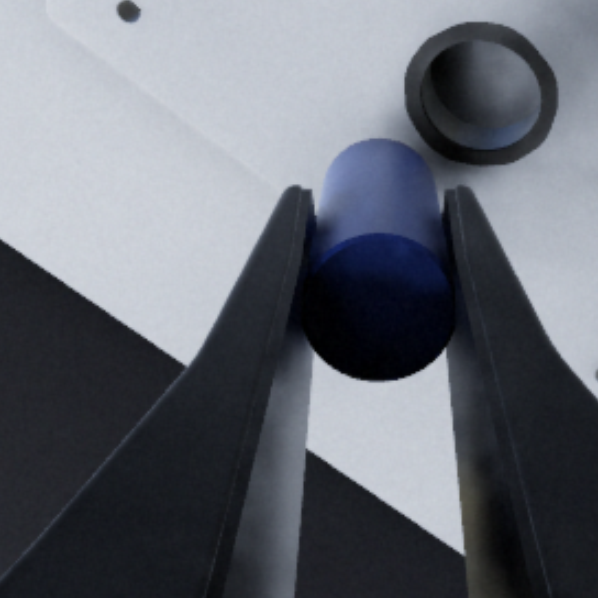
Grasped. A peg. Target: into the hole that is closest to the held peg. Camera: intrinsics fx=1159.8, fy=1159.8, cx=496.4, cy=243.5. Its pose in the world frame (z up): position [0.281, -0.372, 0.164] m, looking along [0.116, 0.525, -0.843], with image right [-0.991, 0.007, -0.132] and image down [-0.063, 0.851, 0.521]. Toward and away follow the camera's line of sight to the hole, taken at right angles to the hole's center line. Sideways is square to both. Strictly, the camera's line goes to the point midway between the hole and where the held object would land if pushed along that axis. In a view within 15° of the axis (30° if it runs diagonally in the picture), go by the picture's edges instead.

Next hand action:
Swing the peg's tail end 7 degrees left and 19 degrees away from the camera, pivoting on its leading end. Move the peg 8.2 mm right and 16.1 mm toward the camera. Then slide it straight in.
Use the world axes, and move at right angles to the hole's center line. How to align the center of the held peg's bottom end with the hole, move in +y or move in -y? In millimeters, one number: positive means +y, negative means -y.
-12.0
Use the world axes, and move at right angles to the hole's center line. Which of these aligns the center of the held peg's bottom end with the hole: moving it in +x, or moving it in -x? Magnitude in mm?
-x, 13.5 mm
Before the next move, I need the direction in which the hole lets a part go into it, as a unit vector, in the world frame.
[0.00, 0.00, -1.00]
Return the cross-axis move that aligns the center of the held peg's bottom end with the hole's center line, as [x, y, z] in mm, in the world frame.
[-13.5, -12.0, 0.0]
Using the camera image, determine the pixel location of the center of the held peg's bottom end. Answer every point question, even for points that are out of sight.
(379, 193)
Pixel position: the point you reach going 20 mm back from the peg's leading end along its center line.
(379, 232)
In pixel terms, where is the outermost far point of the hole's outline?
(459, 148)
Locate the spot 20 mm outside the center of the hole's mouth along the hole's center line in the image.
(457, 164)
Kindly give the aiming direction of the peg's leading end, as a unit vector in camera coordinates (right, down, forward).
[-0.10, -0.28, 0.95]
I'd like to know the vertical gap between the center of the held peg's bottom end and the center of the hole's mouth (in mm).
7.6 mm
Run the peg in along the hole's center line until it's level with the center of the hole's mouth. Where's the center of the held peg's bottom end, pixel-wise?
(390, 168)
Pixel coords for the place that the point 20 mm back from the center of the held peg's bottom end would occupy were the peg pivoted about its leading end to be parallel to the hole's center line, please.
(345, 269)
